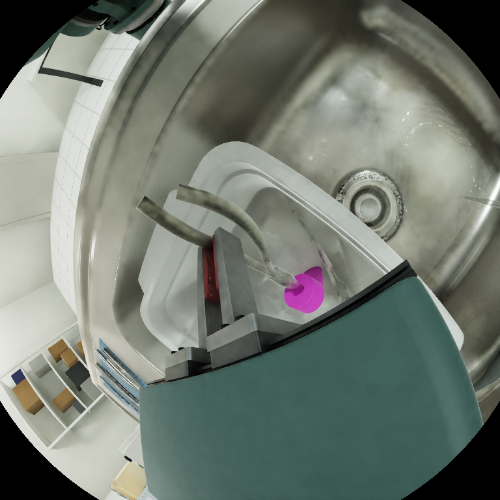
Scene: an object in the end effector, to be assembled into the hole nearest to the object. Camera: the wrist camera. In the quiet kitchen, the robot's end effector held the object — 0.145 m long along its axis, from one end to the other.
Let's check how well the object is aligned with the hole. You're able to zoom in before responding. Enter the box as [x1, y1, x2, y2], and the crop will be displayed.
[260, 250, 360, 350]
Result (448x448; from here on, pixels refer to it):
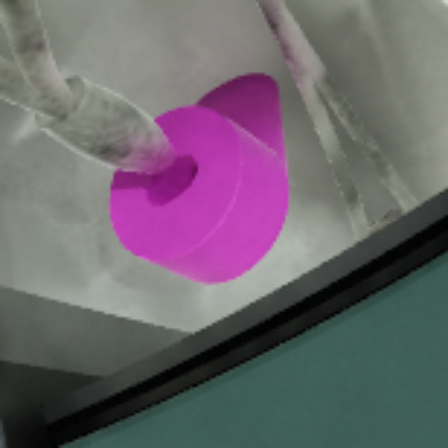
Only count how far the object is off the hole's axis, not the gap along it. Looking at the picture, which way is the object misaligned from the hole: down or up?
Up
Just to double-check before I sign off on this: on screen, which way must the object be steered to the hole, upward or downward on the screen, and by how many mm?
Downward, 3 mm
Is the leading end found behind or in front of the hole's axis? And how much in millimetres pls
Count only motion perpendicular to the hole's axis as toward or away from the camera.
4 mm in front
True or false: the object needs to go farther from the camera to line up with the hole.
True
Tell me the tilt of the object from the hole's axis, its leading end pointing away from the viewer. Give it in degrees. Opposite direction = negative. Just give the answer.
+6
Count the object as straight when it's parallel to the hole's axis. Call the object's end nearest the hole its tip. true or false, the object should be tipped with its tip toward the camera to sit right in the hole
true
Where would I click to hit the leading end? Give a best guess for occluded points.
(162, 160)
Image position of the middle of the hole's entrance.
(171, 180)
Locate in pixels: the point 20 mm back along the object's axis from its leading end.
(106, 129)
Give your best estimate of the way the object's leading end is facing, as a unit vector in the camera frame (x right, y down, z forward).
[0.69, 0.42, 0.58]
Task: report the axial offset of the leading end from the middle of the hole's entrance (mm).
10
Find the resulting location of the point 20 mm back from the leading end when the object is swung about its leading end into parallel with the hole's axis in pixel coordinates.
(100, 123)
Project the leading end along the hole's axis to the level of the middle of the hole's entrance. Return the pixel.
(189, 176)
